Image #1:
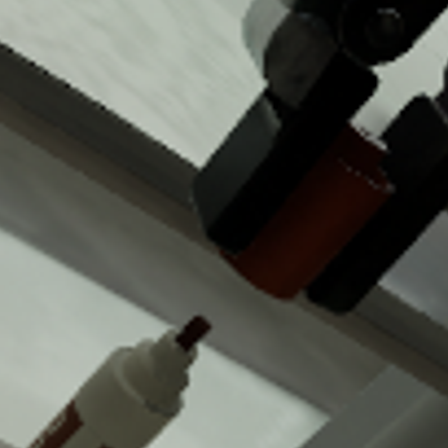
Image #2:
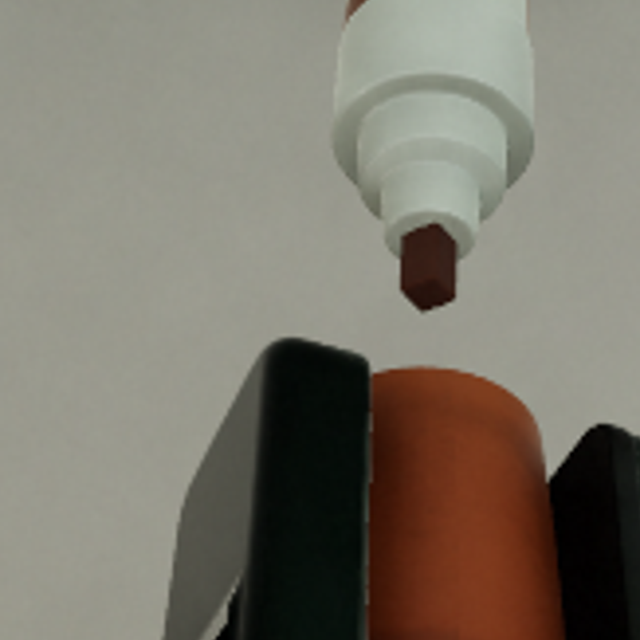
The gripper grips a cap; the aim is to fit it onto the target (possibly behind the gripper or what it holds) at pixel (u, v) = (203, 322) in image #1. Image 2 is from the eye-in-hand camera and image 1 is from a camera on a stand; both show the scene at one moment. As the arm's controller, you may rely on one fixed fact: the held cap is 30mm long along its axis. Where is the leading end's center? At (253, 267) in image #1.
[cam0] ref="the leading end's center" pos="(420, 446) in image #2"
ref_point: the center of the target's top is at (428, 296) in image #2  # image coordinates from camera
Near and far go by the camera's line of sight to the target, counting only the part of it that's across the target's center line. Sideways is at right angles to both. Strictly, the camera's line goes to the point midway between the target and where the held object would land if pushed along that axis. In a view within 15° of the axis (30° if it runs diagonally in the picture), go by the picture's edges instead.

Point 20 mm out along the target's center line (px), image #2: (421, 511)
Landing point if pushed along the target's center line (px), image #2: (425, 295)
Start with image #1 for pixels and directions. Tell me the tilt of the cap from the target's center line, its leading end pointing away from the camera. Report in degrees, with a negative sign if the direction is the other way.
-5
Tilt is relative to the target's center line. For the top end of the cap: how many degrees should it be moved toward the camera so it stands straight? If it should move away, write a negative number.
+5°
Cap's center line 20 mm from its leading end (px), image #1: (327, 181)
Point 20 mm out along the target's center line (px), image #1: (274, 247)
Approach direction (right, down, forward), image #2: [0.00, -0.71, 0.71]
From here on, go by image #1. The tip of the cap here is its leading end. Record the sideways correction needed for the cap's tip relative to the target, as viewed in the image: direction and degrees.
Left, 3°
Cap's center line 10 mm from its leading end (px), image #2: (421, 558)
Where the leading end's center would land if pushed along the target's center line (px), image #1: (202, 321)
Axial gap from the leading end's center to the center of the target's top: 15 mm
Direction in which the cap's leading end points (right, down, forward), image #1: [-0.56, 0.69, 0.46]
